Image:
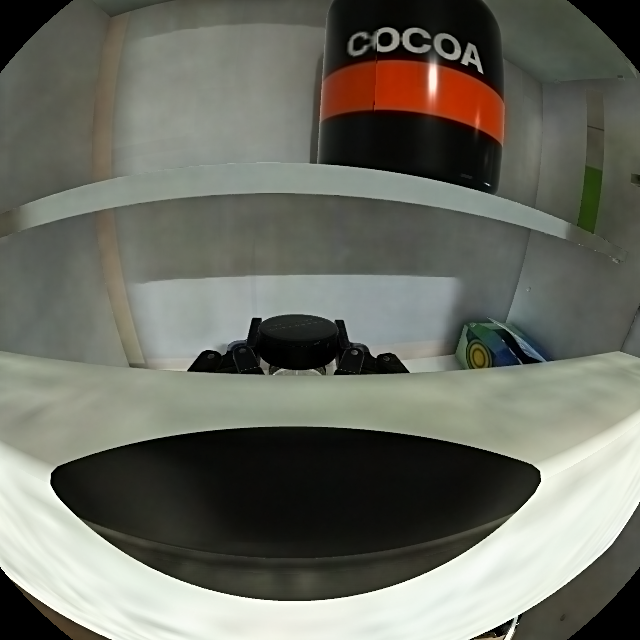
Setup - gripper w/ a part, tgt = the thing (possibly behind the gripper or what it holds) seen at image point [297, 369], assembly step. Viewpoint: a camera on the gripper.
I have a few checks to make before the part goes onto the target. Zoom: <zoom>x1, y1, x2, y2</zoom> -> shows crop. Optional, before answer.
<zoom>210, 270, 370, 430</zoom>
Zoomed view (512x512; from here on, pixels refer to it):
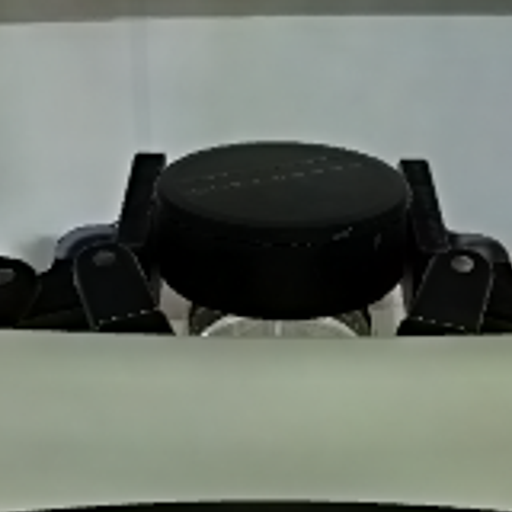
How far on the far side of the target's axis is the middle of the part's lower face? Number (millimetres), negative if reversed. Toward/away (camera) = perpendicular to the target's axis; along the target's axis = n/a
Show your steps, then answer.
Leading end at (281, 261), target at (279, 318)
Gap along the axis ≈ 26.6 mm
Pushed straight on, it lands at (279, 353)
Its miss has a component of 35.3 px towards the camera
Scale that way ≈ 2.57 px/mm
Offset = 35.3 / 2.57 = 13.7 mm
Answer: -13.7
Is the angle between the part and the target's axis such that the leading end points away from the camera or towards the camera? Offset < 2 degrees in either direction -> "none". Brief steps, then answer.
Leading end at (281, 261)
10 mm back along its center line: (281, 219)
If it were straight, that would be at (281, 222)
The difference has a component of 3.6 px away from the camera
At about 2.43 px/mm, that's 3.6 / 2.43 = 1.5 mm
Its rear end leans asin(1.5 / 10) = 9° that way, so its leading end points towards the camera
Answer: towards
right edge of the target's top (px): (377, 319)
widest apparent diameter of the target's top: 195 px
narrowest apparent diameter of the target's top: 120 px
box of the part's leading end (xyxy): [156, 213, 405, 321]
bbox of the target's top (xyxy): [182, 263, 377, 383]
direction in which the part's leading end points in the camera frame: [-0.05, 0.95, 0.32]
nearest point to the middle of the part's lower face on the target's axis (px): (280, 228)
